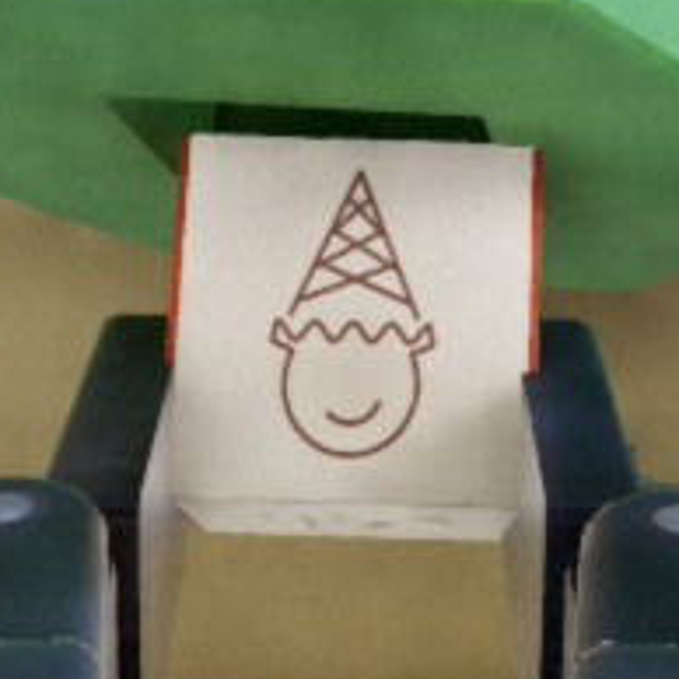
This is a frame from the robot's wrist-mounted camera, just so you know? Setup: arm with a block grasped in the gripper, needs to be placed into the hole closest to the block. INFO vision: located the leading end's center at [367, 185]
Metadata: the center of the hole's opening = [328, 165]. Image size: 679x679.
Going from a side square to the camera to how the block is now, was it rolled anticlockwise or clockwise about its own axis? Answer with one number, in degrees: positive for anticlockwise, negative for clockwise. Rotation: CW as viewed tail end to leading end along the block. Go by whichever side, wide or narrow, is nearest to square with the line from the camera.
2
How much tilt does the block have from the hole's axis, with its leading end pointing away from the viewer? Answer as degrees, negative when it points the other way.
0
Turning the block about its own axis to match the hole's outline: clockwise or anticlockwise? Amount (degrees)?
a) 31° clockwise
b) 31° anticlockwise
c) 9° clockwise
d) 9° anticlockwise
d
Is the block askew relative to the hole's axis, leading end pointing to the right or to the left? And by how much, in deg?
Left, 4°
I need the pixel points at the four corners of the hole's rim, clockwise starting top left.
[97, 95], [483, 116], [526, 225], [203, 204]
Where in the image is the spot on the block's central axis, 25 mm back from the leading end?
[354, 488]
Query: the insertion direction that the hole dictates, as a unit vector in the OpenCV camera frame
[0.10, -0.95, 0.29]
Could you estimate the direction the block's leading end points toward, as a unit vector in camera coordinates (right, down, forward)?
[0.03, -0.96, 0.28]
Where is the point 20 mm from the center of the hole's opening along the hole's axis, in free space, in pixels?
[298, 402]
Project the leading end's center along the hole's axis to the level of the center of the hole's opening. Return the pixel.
[369, 170]
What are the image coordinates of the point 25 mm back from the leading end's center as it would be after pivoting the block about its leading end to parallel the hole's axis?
[331, 486]
